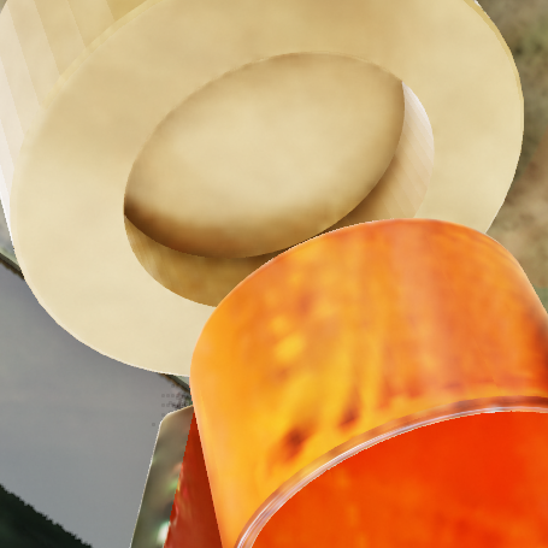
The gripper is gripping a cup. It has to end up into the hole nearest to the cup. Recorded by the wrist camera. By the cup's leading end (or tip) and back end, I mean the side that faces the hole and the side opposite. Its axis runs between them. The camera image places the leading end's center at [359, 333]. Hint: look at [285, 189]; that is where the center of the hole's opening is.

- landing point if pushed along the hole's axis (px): [286, 186]
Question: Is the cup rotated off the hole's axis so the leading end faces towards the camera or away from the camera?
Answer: towards
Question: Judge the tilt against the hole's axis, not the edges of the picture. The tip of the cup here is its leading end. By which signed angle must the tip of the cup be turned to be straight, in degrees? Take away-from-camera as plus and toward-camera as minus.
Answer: +4°
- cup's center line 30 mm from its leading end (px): [423, 505]
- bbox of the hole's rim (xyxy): [124, 51, 434, 308]
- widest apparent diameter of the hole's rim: 323 px
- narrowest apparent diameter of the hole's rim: 240 px
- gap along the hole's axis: 35 mm
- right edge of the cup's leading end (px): [518, 267]
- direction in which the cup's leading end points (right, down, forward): [-0.32, -0.71, 0.62]
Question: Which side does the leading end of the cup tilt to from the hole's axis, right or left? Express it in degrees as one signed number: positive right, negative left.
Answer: 5
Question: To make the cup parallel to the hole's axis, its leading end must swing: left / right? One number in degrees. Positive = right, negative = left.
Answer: -5
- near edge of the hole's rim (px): [226, 72]
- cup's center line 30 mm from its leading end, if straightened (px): [437, 490]
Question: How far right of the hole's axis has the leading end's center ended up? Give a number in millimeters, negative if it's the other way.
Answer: 0
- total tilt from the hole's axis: 6 deg
